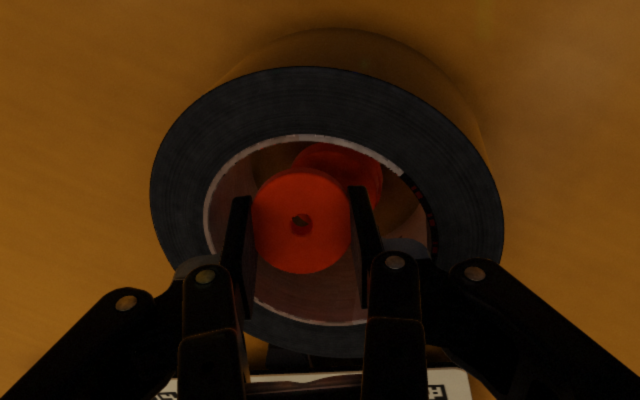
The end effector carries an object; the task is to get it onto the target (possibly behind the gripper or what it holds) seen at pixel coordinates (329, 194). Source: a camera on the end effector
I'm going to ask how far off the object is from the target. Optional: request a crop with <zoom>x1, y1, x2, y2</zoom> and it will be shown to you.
<zoom>250, 50, 490, 290</zoom>
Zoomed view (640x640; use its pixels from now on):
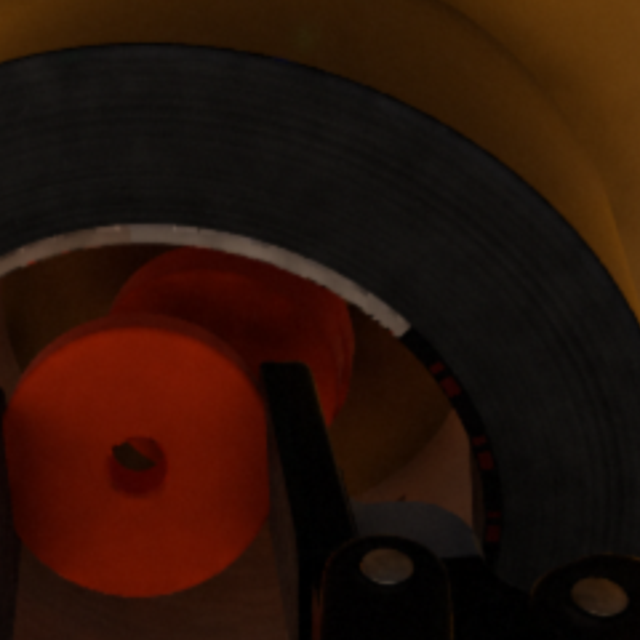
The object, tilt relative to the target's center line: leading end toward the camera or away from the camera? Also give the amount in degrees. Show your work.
Leading end at (138, 443)
10 mm back along its center line: (138, 468)
If it were straight, that would be at (122, 488)
The difference has a component of 21.0 px toward the camera
At about 6.21 px/mm, that's 21.0 / 6.21 = 3.4 mm
Its rear end leans asin(3.4 / 10) = 20° that way, so its leading end points away from the camera
Answer: 20 deg away
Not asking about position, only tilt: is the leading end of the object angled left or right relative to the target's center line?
Left
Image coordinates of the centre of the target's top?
(213, 384)
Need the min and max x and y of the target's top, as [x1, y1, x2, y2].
[91, 271, 338, 484]
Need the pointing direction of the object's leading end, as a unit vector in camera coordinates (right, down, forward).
[-0.03, -0.27, 0.96]
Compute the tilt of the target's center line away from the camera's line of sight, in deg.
33
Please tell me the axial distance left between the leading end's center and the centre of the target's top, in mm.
16.4
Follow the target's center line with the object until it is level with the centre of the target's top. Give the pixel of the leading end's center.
(162, 379)
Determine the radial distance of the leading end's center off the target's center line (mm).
7.5
